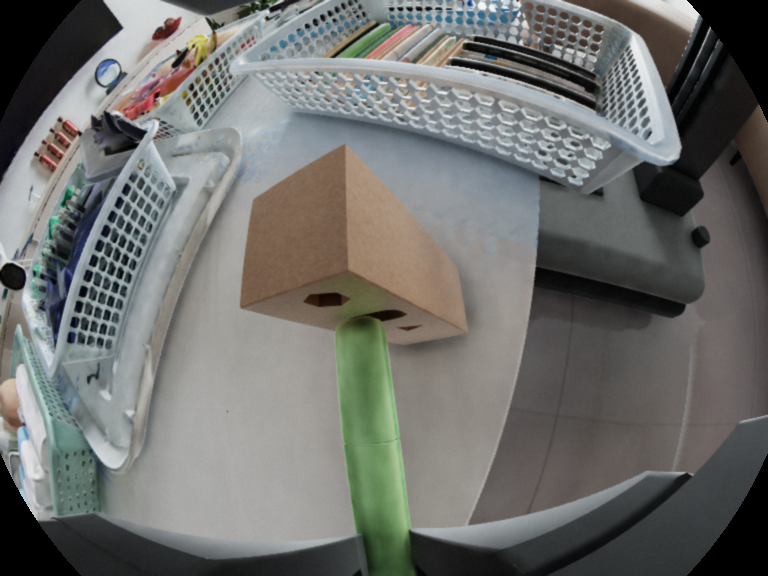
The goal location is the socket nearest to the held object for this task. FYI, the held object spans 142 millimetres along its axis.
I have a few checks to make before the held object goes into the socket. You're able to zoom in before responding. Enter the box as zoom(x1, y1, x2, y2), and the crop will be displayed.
zoom(250, 270, 500, 520)
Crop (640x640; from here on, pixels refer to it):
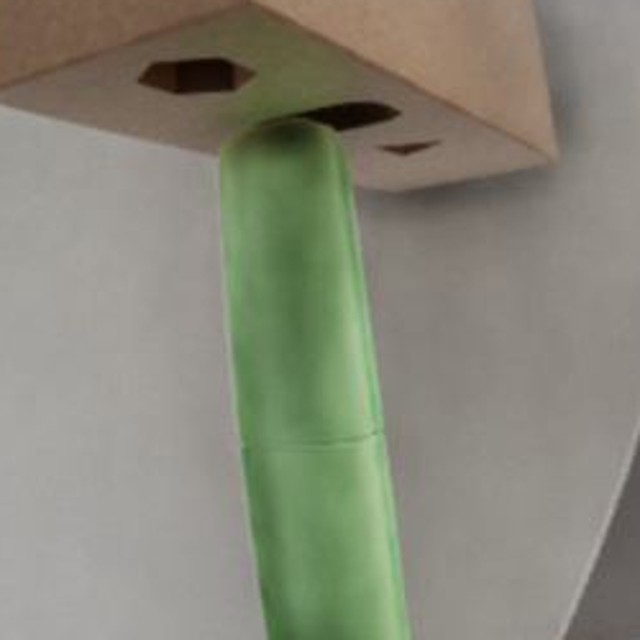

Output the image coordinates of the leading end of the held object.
[277, 129]

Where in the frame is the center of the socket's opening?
[326, 121]

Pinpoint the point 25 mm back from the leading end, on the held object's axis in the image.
[297, 333]

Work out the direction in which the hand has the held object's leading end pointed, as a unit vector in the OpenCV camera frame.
[-0.11, -0.92, 0.38]

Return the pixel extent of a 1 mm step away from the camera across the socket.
1.9

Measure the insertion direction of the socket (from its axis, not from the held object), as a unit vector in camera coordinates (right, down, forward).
[-0.08, -0.94, 0.33]

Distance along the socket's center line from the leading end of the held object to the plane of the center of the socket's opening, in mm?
1 mm

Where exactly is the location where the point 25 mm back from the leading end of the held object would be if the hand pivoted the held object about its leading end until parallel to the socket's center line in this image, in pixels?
[292, 334]

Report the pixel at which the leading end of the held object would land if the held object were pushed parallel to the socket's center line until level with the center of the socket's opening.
[277, 124]

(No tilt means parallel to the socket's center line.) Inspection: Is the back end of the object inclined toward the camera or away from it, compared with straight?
The back end is inclined 2.9° toward the camera.

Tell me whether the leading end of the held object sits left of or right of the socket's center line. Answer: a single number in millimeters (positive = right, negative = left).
-6

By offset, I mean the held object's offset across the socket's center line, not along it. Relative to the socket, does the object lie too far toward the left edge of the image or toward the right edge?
It lies too far toward the left edge.

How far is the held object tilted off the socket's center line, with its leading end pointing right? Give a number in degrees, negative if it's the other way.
-1.6

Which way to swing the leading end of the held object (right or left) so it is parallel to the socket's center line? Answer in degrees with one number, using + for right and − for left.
1.6
